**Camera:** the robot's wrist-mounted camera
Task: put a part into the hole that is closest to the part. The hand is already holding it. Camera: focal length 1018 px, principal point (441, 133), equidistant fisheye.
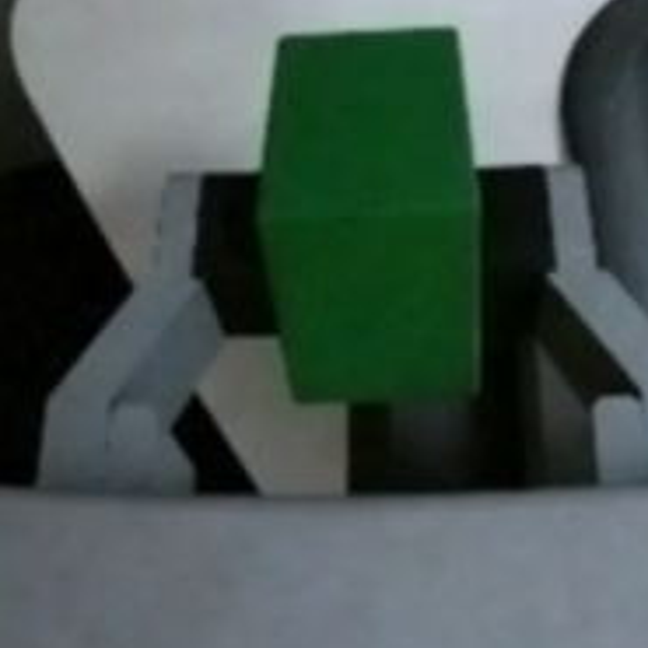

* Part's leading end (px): (383, 303)
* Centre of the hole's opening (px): (466, 393)
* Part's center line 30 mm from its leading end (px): (370, 150)
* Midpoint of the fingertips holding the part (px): (375, 184)
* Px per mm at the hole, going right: 5.4
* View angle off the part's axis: 42°
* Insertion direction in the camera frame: [-0.08, 0.61, 0.79]
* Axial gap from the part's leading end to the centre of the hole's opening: 38.2 mm
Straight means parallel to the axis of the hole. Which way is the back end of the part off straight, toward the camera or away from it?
Away from the camera, by 13°.
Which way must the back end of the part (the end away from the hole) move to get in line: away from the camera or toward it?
Toward it
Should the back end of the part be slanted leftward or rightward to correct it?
It should be slanted rightward.
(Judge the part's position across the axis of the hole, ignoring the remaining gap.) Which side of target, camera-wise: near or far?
Near.
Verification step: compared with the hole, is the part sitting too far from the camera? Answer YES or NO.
NO
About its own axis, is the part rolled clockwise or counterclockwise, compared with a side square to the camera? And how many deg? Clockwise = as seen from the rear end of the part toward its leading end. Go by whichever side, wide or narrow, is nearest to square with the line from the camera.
Clockwise, 3°
